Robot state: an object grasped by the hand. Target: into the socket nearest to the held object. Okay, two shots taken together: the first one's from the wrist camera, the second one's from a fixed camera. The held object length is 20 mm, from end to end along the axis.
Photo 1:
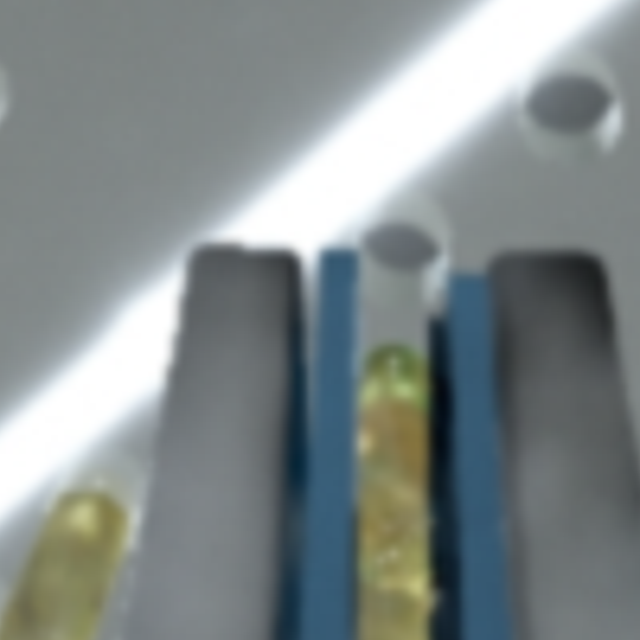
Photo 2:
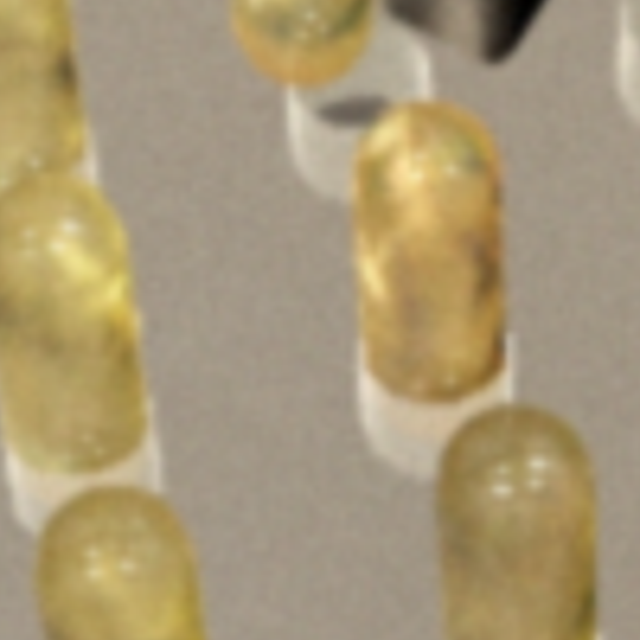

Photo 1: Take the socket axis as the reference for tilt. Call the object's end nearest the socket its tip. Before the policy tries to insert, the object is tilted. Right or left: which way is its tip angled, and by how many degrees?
Left, 4.6 degrees

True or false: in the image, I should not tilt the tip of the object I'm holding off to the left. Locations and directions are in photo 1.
True

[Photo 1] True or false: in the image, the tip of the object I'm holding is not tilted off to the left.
False

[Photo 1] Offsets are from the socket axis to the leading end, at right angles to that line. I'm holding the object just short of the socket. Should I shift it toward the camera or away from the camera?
I should shift it toward the camera.

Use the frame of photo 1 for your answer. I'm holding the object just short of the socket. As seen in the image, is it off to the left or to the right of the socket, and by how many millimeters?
To the right, 1 mm

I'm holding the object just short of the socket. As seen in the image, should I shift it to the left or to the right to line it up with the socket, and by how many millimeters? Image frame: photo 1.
To the left, 1 mm

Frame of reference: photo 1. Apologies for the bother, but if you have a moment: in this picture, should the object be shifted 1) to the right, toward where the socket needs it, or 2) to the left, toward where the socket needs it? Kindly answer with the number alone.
2
